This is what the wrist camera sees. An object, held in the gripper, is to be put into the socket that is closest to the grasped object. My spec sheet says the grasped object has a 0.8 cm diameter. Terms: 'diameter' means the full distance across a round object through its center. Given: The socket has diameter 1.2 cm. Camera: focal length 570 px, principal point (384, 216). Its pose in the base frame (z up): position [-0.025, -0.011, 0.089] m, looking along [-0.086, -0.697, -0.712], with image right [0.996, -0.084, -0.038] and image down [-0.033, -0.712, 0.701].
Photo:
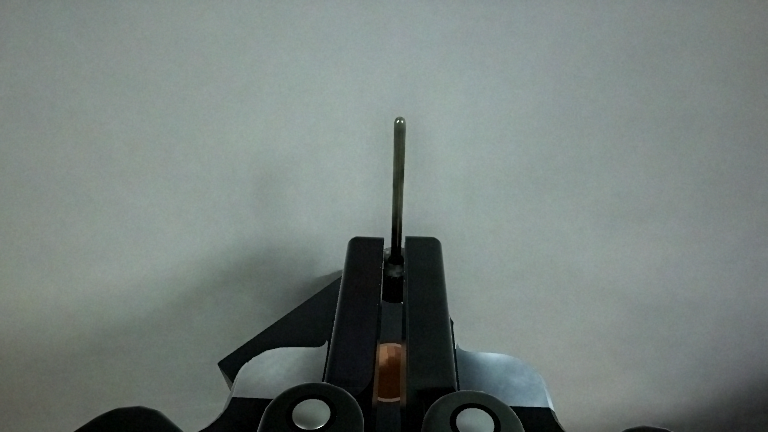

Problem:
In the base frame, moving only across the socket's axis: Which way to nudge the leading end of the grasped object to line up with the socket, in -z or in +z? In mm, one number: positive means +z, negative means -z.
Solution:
8.1

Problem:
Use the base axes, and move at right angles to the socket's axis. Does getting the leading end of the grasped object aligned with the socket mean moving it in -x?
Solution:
Yes

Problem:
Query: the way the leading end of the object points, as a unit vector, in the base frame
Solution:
[-0.09, -1.00, 0.03]

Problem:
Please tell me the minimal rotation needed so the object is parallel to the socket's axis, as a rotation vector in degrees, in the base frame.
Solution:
[2, 0, 3]

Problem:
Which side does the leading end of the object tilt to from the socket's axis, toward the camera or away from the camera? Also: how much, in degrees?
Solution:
Toward, 2°

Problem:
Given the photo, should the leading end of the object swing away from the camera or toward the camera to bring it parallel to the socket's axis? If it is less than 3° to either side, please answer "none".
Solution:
none

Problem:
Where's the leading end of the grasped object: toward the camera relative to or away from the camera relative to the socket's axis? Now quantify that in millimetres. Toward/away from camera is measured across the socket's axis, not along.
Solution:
Away, 7.9 mm

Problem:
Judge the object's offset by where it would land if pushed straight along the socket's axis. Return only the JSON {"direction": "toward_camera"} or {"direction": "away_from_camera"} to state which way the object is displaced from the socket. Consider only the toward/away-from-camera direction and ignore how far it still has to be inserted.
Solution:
{"direction": "away_from_camera"}
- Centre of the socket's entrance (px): (389, 371)
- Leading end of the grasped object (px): (394, 288)
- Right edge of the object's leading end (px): (415, 288)
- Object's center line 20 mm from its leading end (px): (397, 212)
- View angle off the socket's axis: 30°
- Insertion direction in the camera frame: [0.05, 0.71, 0.70]
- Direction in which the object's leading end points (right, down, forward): [-0.01, 0.73, 0.68]
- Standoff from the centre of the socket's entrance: 16.7 mm
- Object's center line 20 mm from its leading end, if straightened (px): (390, 214)
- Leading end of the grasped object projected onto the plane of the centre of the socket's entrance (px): (397, 337)
